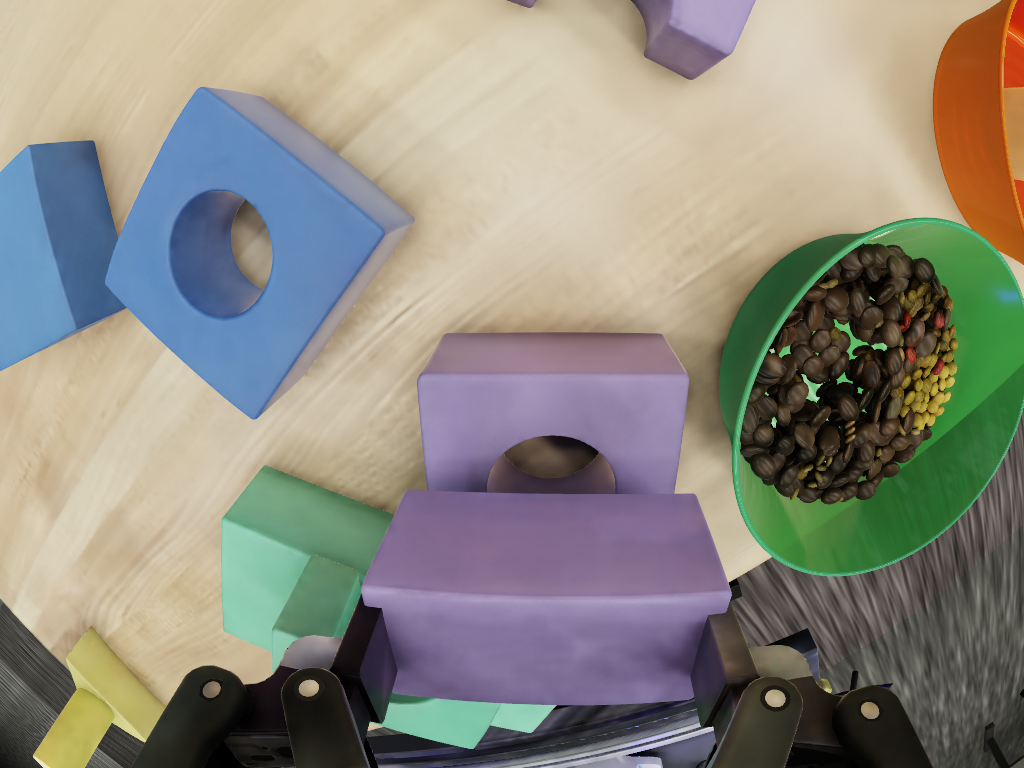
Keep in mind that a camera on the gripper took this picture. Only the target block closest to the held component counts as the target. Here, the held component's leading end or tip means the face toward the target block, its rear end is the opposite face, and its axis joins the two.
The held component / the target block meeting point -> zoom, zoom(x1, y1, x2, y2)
zoom(260, 198, 830, 768)
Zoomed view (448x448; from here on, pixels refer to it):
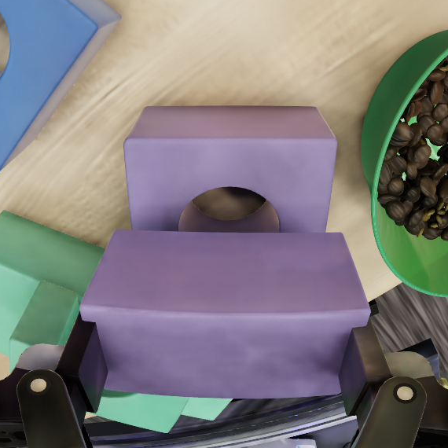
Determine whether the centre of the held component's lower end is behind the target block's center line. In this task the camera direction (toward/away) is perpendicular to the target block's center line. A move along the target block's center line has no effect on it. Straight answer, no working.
Yes
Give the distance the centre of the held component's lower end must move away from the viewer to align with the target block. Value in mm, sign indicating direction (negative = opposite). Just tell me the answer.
-5.4
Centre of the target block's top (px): [229, 232]
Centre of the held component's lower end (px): [227, 276]
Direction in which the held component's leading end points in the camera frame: [0.07, -0.38, 0.92]
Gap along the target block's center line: 20.0 mm
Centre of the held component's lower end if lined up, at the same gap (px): [229, 264]
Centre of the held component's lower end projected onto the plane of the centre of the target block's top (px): [227, 243]
